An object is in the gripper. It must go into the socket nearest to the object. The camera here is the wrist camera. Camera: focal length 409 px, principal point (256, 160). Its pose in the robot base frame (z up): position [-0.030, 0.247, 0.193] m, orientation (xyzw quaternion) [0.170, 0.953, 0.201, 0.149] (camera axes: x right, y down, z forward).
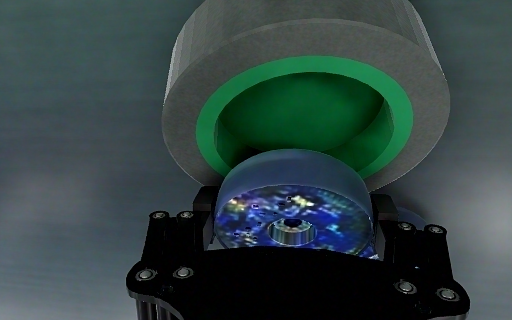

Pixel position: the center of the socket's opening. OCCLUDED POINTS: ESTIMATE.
(302, 139)

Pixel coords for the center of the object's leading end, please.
(293, 195)

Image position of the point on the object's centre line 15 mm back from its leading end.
(292, 223)

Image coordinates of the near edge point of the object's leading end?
(289, 146)

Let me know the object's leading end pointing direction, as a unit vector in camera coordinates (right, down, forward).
[0.08, -0.73, 0.68]

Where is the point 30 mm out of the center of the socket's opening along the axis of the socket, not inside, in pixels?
(309, 209)

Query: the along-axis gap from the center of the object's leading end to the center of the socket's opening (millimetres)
4.3

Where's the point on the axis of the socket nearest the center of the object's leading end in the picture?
(303, 148)

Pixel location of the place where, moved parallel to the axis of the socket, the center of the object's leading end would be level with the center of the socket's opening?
(292, 186)

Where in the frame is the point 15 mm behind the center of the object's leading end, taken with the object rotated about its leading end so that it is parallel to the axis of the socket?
(295, 226)

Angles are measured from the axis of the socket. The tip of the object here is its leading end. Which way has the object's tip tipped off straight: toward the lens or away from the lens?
Away from the lens, by 7°.

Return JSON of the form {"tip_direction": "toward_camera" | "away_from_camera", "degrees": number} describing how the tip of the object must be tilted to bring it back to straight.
{"tip_direction": "toward_camera", "degrees": 7}

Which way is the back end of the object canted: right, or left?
It's canted left.

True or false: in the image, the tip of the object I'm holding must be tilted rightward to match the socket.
False

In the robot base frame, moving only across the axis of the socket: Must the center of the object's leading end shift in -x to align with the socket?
Yes

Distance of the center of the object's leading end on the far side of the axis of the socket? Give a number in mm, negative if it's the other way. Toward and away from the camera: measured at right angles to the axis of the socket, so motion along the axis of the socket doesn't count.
33.2

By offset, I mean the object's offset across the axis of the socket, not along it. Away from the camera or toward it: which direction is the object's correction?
Toward the camera.

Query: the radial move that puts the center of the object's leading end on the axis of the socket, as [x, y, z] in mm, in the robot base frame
[-16.0, -25.6, 15.0]

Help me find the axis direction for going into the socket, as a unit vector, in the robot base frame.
[0.00, -0.51, -0.86]

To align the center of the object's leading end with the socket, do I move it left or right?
Right

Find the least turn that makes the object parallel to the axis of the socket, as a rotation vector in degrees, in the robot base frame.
[-8, -1, 1]

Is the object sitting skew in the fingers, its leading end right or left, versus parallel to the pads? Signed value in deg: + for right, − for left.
-1
